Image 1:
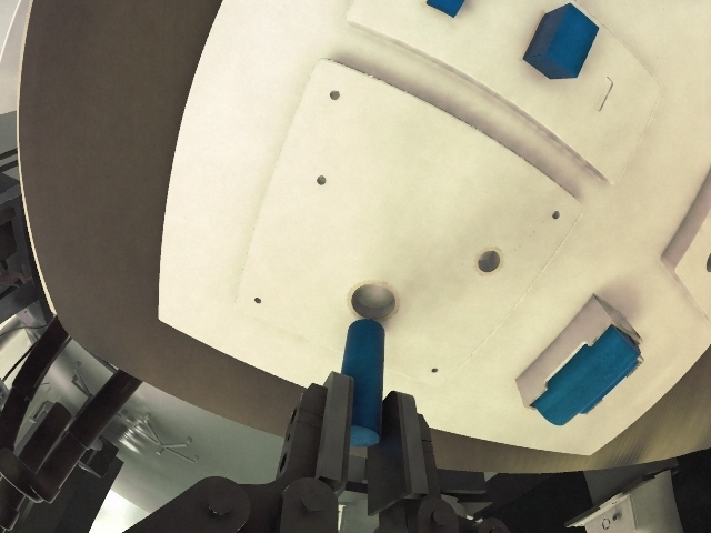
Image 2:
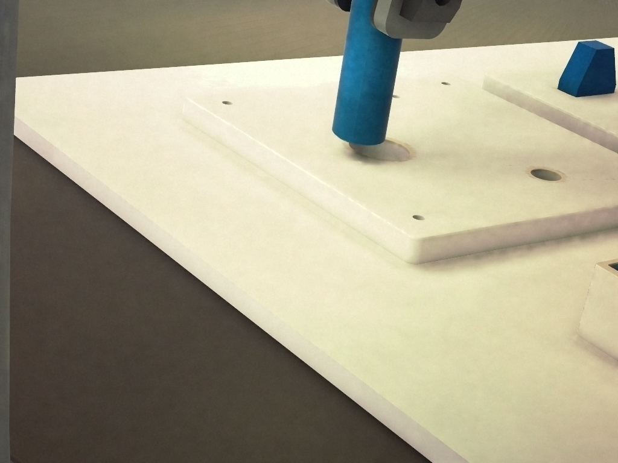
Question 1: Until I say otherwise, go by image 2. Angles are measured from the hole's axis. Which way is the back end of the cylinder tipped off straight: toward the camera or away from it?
The back end is tipped toward the camera.
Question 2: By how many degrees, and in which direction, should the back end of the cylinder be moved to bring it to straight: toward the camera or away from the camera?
2°, away from the camera
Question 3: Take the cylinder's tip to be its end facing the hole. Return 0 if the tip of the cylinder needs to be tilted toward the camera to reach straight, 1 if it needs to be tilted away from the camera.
0
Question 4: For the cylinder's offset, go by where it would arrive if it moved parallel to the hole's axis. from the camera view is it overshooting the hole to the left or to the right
to the left
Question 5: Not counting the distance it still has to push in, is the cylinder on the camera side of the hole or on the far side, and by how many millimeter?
On the camera side, 9.6 mm.
